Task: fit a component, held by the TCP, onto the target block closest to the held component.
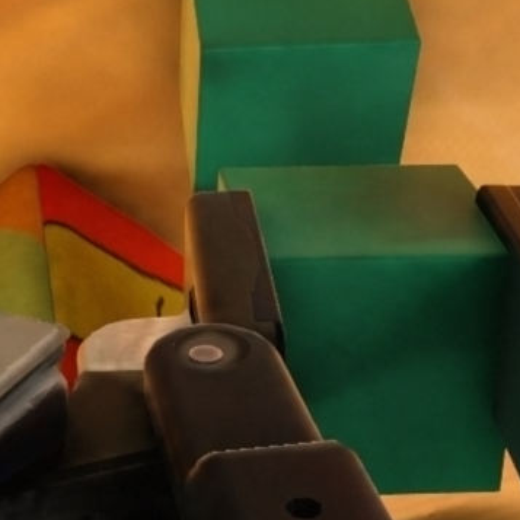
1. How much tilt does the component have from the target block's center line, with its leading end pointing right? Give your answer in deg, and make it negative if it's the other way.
-5.7
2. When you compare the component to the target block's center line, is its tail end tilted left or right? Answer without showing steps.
Right
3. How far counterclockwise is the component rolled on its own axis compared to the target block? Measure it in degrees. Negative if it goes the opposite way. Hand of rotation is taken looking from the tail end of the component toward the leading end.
-1.5
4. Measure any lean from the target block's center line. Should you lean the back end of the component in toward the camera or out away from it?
away
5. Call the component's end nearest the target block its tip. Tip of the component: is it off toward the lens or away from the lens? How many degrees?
Away from the lens, 21.2°
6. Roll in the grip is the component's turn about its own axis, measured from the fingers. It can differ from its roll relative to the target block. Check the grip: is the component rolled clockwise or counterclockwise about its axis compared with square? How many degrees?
Clockwise, 0.8°
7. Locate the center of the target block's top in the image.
x=302, y=132
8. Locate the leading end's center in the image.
x=331, y=275
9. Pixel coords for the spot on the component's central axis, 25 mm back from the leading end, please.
x=372, y=365
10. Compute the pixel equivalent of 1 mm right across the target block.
7.3
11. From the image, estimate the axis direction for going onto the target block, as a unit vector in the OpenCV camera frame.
[-0.03, -0.74, 0.68]
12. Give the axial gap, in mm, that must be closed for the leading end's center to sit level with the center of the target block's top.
28 mm
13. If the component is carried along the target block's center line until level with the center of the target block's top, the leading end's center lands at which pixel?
x=301, y=130
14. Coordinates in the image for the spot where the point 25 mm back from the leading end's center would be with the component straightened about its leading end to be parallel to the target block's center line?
x=362, y=431
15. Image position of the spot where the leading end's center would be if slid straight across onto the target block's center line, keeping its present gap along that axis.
x=331, y=277
